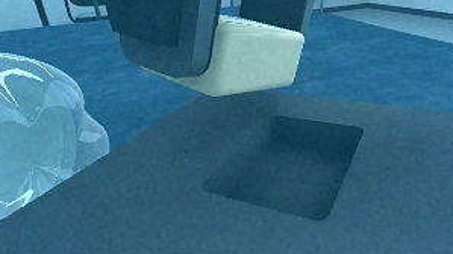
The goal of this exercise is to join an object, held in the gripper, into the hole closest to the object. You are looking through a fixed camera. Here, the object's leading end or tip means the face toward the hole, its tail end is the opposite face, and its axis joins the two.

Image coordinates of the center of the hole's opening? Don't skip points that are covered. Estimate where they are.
[291, 154]
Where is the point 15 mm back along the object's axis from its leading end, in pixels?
[233, 23]
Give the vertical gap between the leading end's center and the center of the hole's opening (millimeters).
12.4 mm
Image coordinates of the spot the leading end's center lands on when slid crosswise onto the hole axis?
[292, 107]
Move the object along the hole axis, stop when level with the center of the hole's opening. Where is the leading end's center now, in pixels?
[226, 118]
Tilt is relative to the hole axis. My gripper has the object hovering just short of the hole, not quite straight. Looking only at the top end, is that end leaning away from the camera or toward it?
Away from the camera.
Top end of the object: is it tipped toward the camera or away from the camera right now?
away
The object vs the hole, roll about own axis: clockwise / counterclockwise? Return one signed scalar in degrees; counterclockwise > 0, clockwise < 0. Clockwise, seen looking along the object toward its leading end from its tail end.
-9
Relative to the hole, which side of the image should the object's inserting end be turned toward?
Right
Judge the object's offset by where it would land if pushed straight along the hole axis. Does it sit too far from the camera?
Yes.
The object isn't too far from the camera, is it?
Yes, it is.
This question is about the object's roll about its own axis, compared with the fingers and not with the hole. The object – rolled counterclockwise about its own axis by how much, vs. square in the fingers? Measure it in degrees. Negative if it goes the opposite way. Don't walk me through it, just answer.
-1
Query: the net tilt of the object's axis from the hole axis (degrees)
16°
